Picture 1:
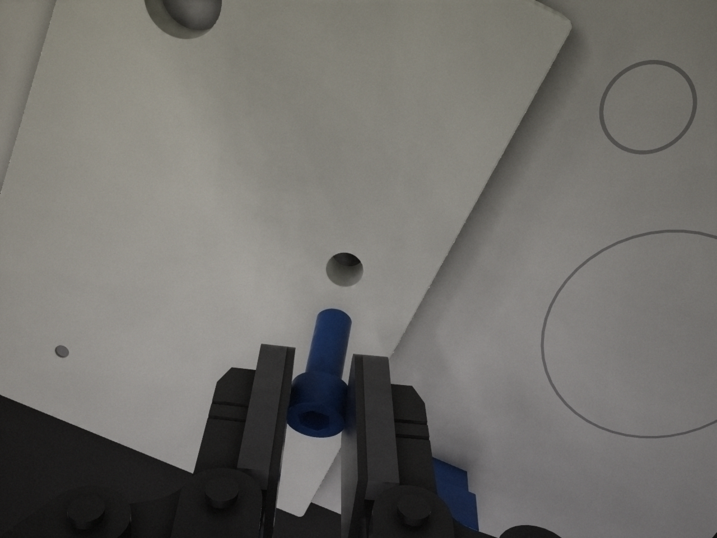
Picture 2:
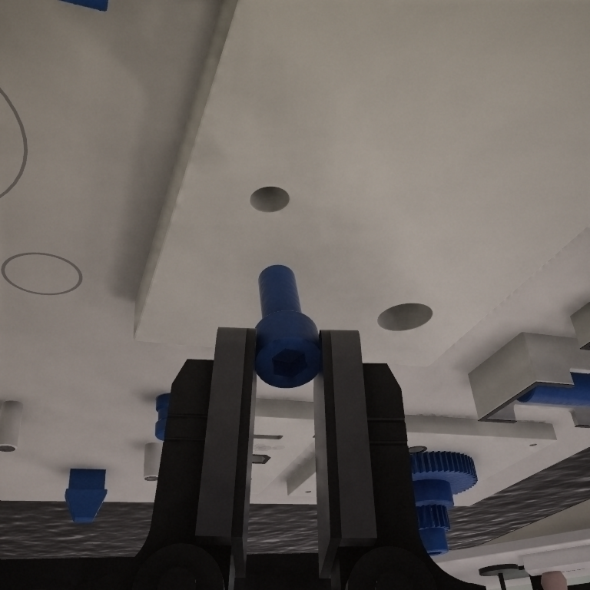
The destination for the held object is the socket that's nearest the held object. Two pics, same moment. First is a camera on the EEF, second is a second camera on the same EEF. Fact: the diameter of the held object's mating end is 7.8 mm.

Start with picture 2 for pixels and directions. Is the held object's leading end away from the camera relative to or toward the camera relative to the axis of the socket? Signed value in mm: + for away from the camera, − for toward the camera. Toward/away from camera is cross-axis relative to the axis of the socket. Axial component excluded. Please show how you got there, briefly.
Picture 2: leading end at (276, 279), socket at (269, 200)
Picture 1: leading end at (334, 319), socket at (344, 270)
Let g be the gap along the axis, d the offset away from picture 2's camera, and s the offset to the right in picture 2
s ≈ 0.2 mm
In picture 2 it looks 16.4 mm out along the axis: 0.77 g + 0.64 d = 16.4
In picture 1 it looks 10.9 mm out along the axis: 0.41 g - 0.9 d + 0.11 s = 10.9
Solving: g = 22.7 mm, d = -1.7 mm
Answer: -1.7
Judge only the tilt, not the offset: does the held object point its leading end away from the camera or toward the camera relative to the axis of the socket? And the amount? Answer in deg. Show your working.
If it were straight, the held object would be seen about 57° from end-on
It's seen about 34° from end-on
Its back end leans 57 - 34 = 23° toward the camera, so its leading end points away from the camera
Answer: Away, 23°
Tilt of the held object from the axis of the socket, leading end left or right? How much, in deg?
Left, 2°
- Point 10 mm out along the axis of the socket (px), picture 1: (340, 287)
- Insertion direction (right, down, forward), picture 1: [0.07, -0.40, 0.91]
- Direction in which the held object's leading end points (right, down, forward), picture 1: [0.13, -0.72, 0.69]
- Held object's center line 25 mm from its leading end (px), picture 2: (288, 357)
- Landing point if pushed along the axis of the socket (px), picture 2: (270, 195)
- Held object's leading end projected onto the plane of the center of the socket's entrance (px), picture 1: (343, 276)
